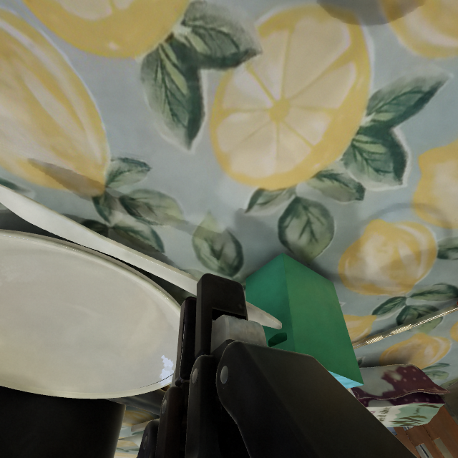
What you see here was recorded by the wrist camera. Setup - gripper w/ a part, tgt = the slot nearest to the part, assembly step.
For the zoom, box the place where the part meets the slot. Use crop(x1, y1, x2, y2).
crop(230, 270, 330, 370)
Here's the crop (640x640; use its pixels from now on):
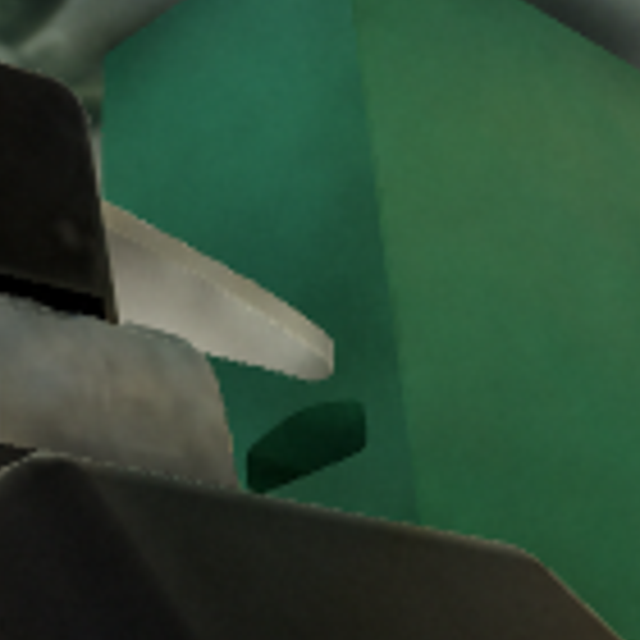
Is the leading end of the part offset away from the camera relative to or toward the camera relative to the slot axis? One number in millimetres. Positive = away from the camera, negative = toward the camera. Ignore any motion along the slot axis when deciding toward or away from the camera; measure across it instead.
-5.9
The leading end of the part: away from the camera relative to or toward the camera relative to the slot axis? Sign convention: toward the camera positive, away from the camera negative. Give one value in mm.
5.9
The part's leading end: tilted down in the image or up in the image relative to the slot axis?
Down
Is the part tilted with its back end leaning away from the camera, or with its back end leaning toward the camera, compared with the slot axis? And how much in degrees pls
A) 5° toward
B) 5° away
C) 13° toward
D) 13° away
D
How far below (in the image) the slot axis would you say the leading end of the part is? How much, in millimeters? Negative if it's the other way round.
-6.6
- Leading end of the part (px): (327, 362)
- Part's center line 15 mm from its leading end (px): (171, 288)
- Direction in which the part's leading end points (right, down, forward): [0.87, 0.46, 0.15]
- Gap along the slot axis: 5.3 mm
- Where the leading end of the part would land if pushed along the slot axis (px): (373, 383)
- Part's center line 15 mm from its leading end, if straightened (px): (189, 301)
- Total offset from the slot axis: 8.9 mm
